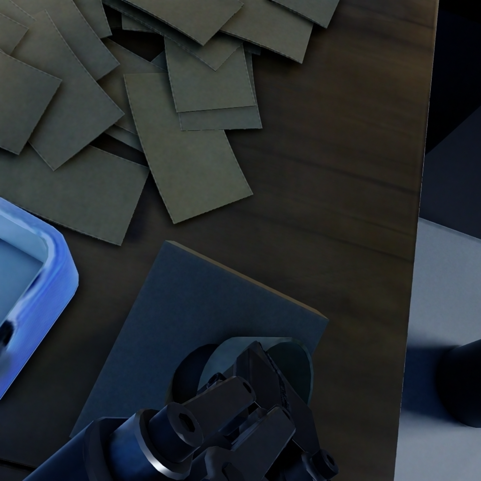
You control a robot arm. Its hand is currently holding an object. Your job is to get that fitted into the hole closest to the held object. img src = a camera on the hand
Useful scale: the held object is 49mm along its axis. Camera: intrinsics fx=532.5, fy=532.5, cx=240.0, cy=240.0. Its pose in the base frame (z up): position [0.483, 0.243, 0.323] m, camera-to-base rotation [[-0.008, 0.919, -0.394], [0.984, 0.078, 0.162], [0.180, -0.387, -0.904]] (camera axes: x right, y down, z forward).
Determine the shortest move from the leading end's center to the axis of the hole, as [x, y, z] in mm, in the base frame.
[6.7, -10.8, -4.6]

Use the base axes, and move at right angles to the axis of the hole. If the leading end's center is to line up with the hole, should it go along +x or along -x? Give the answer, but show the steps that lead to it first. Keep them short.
Move right ≈ -11.5 mm, along [-0.01, 0.99, 0.17]
Move down in the image ≈ 7.1 mm, along [0.92, 0.08, -0.38]
x: -11.5 × -0.01 + 7.1 × 0.92 = 6.6 mm
So: +x

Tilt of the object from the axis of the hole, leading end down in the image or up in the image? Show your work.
Leading end at (224, 379)
10 mm back along its center line: (233, 383)
If it were straight, that would be at (224, 385)
The difference has a component of 2.0 px up in the image
At about 2.57 px/mm, that's 2.0 / 2.57 = 0.8 mm
Its rear end leans asin(0.8 / 10) = 5° that way, so its leading end points down in the image
So: down

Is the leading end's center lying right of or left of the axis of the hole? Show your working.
Leading end at (224, 379), hole at (198, 389)
Gap along the axis ≈ 11.3 mm
Pushed straight in, it lands at (225, 372)
Its miss has a component of 26.8 px right
Scale that way ≈ 2.33 px/mm
Offset = 26.8 / 2.33 = 11.5 mm
So: right

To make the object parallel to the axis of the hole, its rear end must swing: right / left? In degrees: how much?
left, 20°

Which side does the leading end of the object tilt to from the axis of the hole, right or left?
left

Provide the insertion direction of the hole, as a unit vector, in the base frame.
[-0.39, 0.15, -0.91]

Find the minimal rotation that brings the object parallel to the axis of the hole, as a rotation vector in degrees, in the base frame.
[18, 6, -7]

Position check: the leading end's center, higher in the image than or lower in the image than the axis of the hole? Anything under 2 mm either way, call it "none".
higher

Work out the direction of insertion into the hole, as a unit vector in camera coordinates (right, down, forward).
[-0.01, 0.01, 1.00]

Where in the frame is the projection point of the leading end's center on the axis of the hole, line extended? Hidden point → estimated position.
(196, 396)
